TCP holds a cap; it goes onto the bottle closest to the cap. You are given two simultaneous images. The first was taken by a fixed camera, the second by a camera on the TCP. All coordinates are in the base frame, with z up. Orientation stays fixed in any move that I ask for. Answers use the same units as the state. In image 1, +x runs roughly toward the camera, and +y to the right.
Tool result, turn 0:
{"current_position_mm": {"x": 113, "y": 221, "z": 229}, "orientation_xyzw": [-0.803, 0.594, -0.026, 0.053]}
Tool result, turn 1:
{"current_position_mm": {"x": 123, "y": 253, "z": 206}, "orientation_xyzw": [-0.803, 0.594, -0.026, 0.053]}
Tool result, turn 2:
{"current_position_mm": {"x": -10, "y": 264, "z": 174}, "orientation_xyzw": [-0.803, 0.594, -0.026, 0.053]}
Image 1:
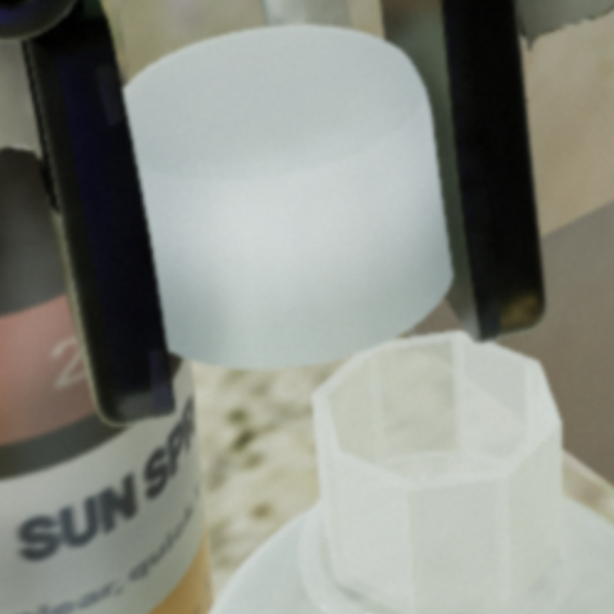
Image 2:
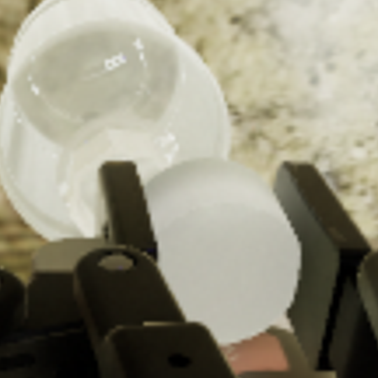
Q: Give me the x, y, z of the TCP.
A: {"x": -10, "y": 264, "z": 174}
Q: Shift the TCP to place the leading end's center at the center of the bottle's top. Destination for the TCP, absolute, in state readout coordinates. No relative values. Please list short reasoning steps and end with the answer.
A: Now at {"x": -10, "y": 264, "z": 174}
Move by {"x": -5, "y": 12, "z": -19}
x: -10 - 5 = -15
y: 264 + 12 = 276
z: 174 - 19 = 155
Answer: {"x": -15, "y": 276, "z": 155}
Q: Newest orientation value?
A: [-0.803, 0.594, -0.026, 0.053]
